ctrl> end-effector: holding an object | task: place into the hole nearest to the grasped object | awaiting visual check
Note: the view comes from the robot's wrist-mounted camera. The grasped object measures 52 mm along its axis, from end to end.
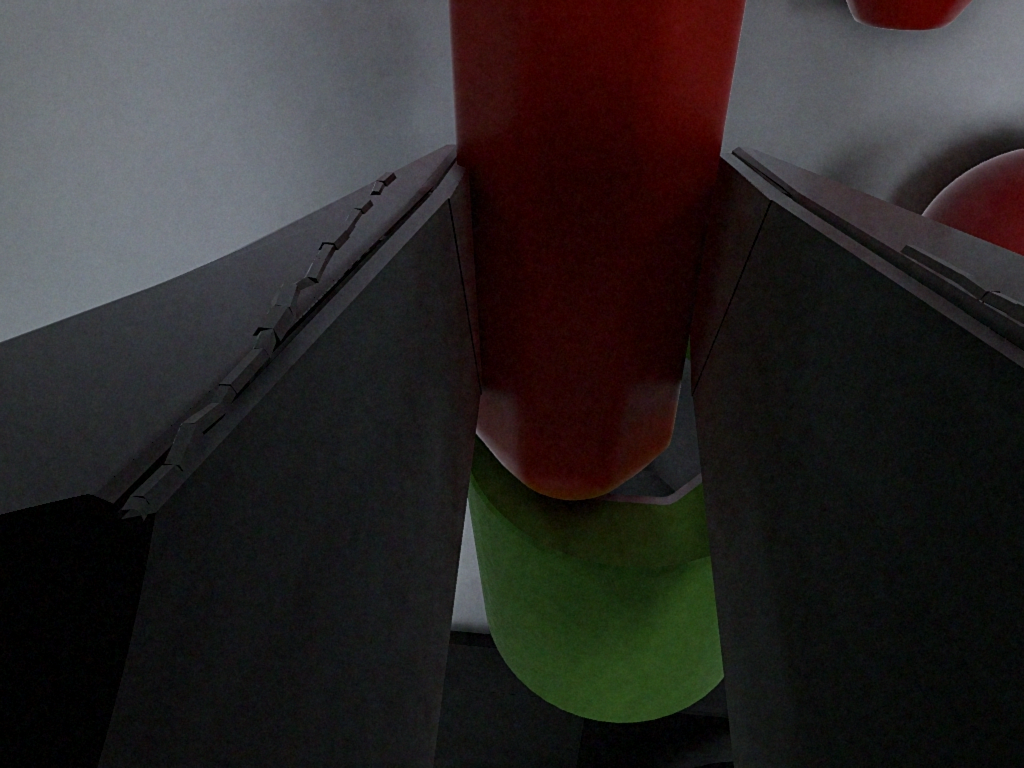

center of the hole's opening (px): [629, 417]
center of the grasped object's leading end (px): [570, 455]
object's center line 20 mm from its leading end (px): [580, 280]
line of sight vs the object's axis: 43°
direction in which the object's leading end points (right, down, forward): [0.01, 0.73, 0.68]
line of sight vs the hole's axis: 39°
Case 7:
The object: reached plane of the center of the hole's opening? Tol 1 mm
yes
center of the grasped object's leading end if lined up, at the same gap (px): [629, 413]
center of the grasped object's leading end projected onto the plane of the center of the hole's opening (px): [570, 459]
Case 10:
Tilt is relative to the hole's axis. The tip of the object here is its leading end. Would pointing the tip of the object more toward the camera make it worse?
Yes
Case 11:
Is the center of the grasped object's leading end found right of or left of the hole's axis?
left
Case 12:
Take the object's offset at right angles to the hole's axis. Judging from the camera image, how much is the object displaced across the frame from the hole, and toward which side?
5 mm toward the left
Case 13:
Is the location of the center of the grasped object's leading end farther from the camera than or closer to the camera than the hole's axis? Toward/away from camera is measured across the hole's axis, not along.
closer
